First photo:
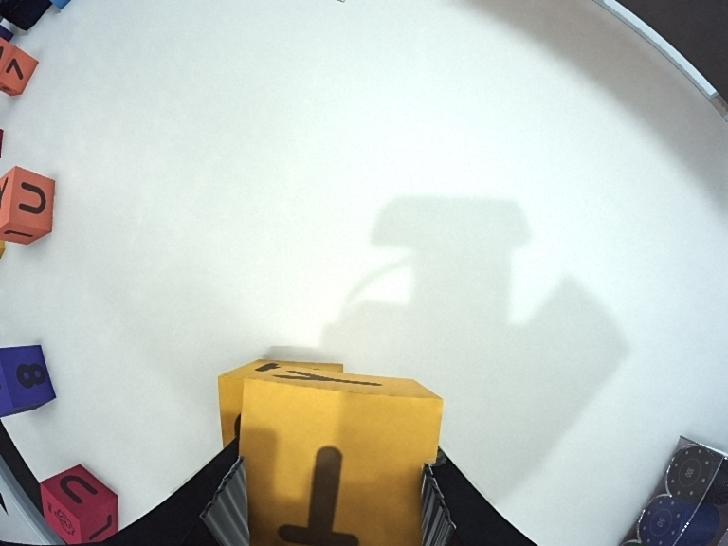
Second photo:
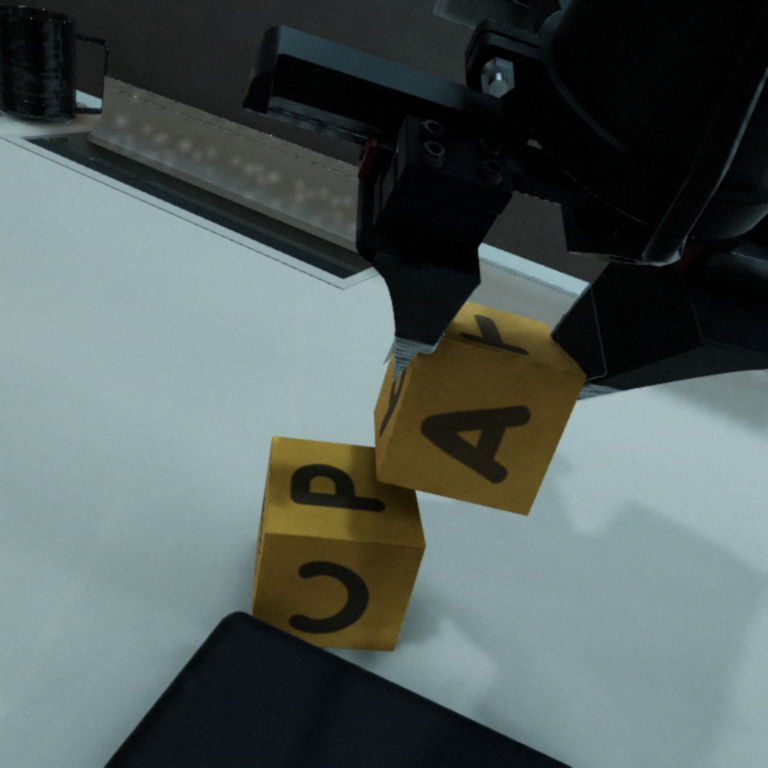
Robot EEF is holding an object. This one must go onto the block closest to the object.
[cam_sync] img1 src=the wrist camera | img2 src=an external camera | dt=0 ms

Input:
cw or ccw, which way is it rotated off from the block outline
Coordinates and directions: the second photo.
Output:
cw

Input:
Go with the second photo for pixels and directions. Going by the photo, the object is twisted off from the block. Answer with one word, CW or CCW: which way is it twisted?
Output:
CW

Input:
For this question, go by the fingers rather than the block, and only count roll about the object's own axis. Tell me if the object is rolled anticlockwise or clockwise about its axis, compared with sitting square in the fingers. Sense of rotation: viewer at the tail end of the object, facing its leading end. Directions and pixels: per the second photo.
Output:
clockwise
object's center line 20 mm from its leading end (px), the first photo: [340, 450]
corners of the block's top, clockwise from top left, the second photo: [271, 434], [408, 449], [427, 546], [264, 532]
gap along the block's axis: 9.8 mm
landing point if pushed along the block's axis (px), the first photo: [346, 426]
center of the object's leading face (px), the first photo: [343, 435]
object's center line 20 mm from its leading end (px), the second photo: [463, 408]
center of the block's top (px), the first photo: [270, 434]
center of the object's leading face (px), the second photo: [444, 460]
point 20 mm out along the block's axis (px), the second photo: [354, 437]
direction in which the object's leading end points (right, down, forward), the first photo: [-0.01, 0.20, 0.98]

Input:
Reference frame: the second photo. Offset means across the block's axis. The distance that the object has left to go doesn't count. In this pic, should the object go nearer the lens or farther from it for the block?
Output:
Nearer
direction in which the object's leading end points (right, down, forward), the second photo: [-0.27, 0.89, 0.37]
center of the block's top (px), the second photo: [344, 486]
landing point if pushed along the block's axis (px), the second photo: [437, 482]
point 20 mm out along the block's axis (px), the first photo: [253, 452]

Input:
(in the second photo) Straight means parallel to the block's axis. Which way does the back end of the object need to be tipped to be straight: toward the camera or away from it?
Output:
The back end needs to be tipped toward the camera.
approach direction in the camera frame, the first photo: [0.09, 0.08, 0.99]

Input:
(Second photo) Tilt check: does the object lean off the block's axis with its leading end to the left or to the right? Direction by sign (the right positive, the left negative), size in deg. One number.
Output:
-4

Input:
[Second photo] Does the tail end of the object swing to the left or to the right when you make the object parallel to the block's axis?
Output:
left

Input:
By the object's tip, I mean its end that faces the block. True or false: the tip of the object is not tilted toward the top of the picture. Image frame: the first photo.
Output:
True

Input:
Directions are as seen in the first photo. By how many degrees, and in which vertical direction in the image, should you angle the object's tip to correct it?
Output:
7° up
